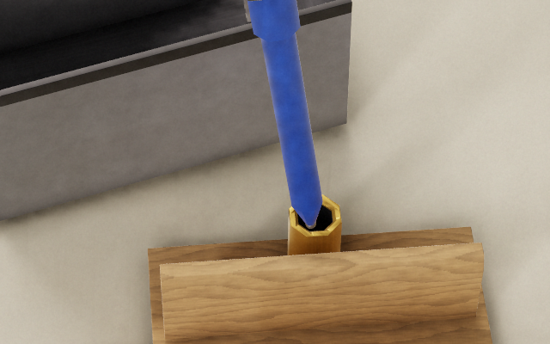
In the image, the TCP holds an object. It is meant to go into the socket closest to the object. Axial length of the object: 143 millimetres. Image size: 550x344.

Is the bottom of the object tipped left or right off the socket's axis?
right
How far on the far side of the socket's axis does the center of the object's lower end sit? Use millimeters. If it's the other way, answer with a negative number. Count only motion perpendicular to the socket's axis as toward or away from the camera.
-6.7
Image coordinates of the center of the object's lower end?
(311, 226)
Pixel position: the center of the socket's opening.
(315, 215)
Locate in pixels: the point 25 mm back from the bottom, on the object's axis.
(303, 179)
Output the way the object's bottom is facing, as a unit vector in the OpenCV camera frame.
[0.12, 0.61, 0.78]
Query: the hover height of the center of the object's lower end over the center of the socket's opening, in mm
3.0
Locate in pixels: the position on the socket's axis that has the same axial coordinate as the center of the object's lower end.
(315, 209)
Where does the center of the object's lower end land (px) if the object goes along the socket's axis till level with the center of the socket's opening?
(311, 231)
